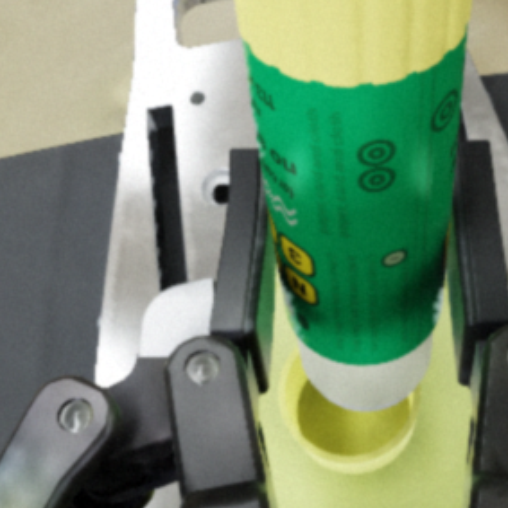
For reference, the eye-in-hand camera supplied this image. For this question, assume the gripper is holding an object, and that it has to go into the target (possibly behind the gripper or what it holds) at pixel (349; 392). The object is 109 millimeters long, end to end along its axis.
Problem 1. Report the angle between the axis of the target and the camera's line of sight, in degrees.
10°

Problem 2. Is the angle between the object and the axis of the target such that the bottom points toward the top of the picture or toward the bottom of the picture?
Down

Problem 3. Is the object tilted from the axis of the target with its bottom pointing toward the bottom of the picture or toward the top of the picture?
Down

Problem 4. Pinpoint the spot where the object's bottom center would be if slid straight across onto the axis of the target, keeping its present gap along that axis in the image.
[348, 386]

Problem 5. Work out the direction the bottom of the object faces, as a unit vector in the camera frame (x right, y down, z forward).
[-0.04, 0.50, 0.86]

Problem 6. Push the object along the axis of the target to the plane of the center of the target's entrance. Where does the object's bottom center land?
[366, 366]

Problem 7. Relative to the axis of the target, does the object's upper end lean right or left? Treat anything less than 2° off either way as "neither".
neither

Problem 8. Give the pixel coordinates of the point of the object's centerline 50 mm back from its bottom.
[360, 212]

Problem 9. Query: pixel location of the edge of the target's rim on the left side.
[285, 391]

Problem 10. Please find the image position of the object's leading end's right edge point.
[425, 360]

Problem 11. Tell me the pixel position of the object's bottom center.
[366, 359]

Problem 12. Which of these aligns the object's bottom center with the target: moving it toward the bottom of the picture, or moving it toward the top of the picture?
Down

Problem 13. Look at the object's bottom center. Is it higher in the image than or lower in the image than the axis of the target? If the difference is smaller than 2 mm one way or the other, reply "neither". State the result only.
Higher
